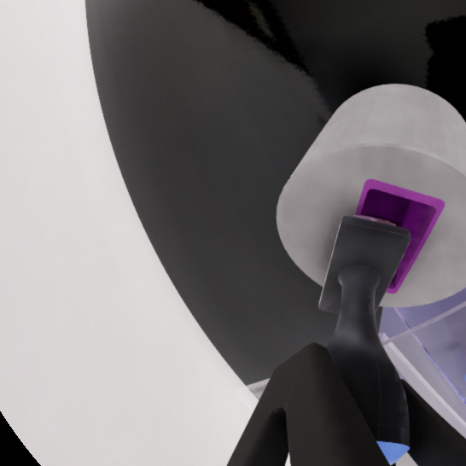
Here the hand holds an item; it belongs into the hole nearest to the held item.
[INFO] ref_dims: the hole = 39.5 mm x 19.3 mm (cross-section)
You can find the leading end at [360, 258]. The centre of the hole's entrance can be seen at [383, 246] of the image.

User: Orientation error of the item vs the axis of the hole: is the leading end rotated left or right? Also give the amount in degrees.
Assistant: 7° left
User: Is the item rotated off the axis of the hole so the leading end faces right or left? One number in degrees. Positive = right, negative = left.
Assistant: -7
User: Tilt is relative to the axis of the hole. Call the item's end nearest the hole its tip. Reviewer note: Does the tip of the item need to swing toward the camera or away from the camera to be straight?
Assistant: The tip needs to swing 5° toward the camera.
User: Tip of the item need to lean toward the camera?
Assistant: Yes
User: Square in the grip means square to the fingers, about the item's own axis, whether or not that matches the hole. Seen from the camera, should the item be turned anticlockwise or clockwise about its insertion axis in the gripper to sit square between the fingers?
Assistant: Clockwise
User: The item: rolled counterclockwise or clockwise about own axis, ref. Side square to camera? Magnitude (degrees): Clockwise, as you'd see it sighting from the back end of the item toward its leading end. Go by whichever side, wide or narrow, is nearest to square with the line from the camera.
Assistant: 12° clockwise
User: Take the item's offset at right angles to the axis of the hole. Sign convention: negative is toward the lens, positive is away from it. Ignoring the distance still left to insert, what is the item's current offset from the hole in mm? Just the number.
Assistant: 4.6
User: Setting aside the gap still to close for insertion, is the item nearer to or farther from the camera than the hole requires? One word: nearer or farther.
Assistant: farther
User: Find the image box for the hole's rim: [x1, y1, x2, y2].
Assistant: [341, 187, 438, 289]
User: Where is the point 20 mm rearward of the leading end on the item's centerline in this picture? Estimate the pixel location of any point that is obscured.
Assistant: [357, 311]
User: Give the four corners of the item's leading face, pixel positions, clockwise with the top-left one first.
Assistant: [353, 211], [396, 221], [366, 294], [330, 287]
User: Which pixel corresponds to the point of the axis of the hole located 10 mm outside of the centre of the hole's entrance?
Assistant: [379, 272]
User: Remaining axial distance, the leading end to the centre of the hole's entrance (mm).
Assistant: 2.5 mm
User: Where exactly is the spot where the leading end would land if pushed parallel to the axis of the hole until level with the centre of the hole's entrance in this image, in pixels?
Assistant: [361, 252]
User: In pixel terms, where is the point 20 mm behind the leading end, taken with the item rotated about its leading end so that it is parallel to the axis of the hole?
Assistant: [347, 313]
